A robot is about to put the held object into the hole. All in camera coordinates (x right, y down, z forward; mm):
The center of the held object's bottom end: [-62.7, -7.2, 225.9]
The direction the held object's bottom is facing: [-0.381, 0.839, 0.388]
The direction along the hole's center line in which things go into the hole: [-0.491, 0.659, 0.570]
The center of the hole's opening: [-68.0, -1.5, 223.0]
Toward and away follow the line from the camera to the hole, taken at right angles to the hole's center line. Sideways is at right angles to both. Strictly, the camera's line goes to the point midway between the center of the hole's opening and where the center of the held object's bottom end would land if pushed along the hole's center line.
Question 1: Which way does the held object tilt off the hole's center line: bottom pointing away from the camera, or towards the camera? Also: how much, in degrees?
Towards, 14°
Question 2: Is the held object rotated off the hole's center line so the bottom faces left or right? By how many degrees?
Right, 7°
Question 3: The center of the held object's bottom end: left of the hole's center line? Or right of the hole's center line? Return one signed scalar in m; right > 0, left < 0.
0.003
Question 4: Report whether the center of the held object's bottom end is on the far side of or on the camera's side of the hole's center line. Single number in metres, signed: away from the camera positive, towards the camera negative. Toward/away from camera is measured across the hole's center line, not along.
0.006
